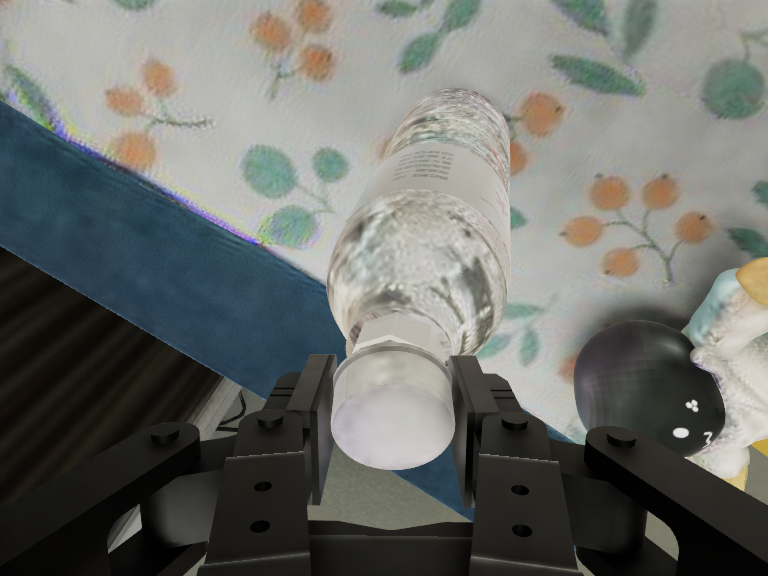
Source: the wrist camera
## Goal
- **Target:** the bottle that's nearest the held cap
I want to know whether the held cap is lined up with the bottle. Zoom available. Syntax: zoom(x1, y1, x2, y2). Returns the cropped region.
zoom(300, 280, 480, 460)
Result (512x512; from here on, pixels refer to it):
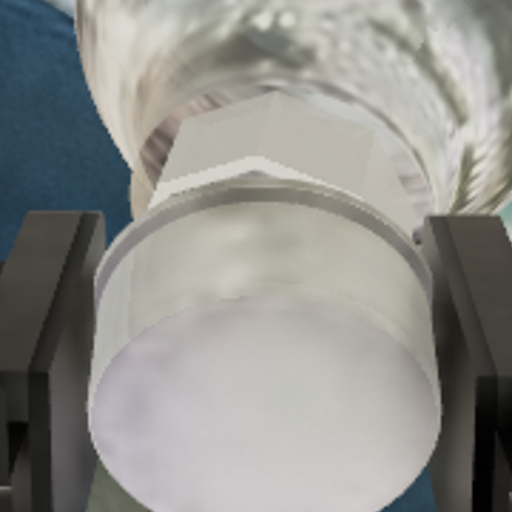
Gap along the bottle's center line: 3 mm
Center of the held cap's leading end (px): [263, 311]
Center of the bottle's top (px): [263, 272]
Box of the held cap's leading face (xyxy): [90, 175, 436, 433]
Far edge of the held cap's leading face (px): [231, 431]
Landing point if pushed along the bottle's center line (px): [269, 287]
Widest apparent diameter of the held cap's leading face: 347 px
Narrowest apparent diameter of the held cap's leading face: 258 px
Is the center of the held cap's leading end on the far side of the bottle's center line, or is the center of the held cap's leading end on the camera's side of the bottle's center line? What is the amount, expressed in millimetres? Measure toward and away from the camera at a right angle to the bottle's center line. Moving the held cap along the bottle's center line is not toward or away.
Far side, 2 mm
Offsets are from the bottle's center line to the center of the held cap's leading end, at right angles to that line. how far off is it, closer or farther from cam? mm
farther, 2 mm
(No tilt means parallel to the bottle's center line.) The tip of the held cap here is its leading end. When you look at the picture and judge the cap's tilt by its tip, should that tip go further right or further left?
The tip should go further right.
